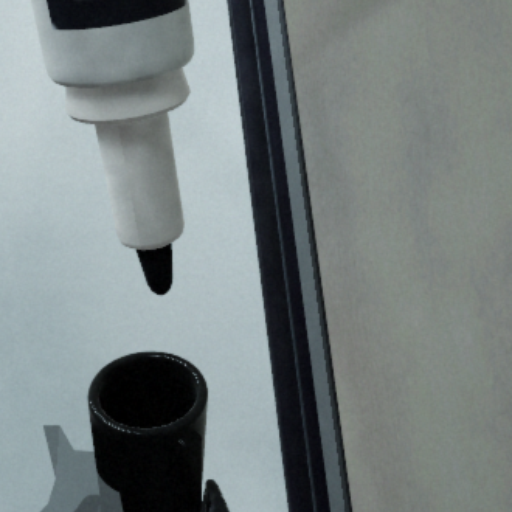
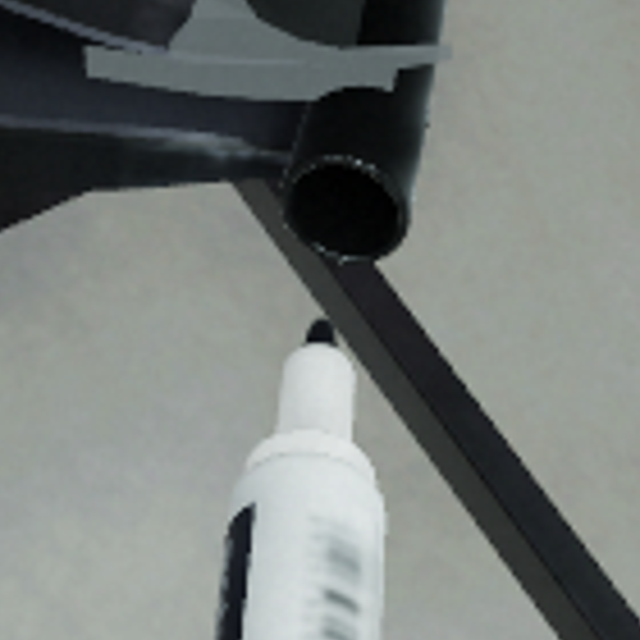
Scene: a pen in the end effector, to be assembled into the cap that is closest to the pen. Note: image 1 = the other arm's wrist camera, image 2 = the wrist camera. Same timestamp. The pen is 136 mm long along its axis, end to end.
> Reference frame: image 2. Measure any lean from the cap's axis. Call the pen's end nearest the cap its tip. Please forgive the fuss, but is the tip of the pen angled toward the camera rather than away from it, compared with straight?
No
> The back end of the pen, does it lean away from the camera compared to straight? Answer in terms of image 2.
No
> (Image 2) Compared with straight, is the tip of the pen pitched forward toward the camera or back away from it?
The tip is pitched back away from the camera.
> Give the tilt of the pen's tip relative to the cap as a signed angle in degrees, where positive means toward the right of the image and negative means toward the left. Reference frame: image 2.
-6°
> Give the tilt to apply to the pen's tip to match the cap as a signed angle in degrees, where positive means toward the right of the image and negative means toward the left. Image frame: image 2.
+6°
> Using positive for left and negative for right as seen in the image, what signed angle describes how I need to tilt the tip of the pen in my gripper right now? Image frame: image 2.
-6°
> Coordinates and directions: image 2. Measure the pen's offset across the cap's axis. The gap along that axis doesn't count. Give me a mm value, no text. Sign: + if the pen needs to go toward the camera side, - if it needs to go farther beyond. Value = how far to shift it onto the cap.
1.8
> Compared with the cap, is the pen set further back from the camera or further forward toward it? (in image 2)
Further back
